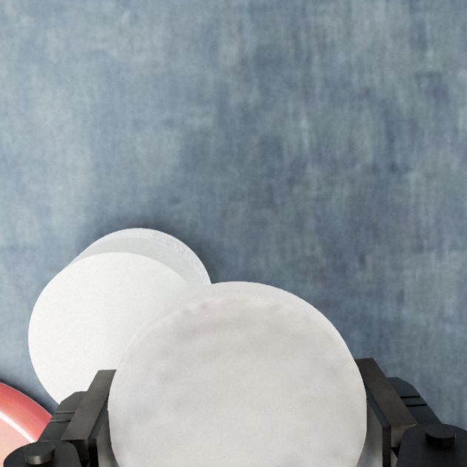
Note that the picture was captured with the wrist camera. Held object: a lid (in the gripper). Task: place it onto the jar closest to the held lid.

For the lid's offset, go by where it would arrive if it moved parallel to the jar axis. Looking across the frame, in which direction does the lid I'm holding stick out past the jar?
To the right.
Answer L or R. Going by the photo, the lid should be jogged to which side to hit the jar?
L
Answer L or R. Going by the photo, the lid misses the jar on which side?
R
